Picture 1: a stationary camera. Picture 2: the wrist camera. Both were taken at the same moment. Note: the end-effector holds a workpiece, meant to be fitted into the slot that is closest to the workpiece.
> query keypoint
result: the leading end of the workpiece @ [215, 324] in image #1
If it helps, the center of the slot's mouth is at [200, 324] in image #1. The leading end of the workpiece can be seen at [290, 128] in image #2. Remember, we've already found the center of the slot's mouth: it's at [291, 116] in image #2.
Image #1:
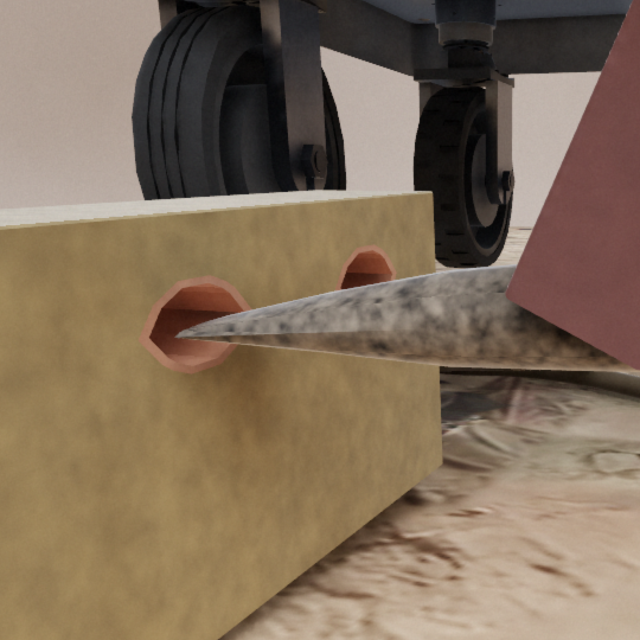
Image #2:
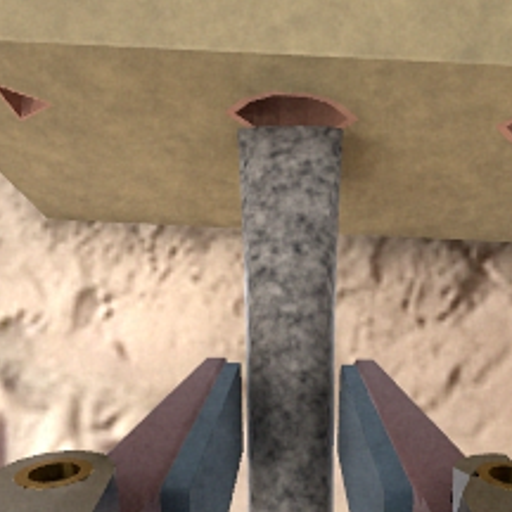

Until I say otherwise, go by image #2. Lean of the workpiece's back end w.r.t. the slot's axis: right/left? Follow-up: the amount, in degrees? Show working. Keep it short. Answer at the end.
Leading end at [290, 128]
50 mm back along its center line: [290, 341]
If it were straight, that would be at [278, 345]
The difference has a component of 11.9 px right
At about 4.56 px/mm, that's 11.9 / 4.56 = 2.6 mm
Its back end leans asin(2.6 / 50) = 3° that way, so its leading end points left
Answer: Right, 3°
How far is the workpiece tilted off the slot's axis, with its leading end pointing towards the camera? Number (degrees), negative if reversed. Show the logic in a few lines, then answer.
If it were straight, the workpiece would be seen about 56° from end-on
It's seen about 52° from end-on
Its back end leans 56 - 52 = 4° towards the camera, so its leading end points away from the camera
Answer: -4
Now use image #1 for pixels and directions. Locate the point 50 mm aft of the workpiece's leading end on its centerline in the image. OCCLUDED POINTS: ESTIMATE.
[505, 316]
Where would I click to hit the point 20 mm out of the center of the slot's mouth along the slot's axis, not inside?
[306, 330]
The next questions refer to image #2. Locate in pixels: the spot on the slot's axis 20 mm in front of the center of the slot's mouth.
[287, 201]
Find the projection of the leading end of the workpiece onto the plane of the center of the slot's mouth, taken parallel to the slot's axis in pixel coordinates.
[290, 115]
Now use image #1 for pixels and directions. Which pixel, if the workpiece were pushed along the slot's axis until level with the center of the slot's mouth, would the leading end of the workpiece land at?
[199, 323]
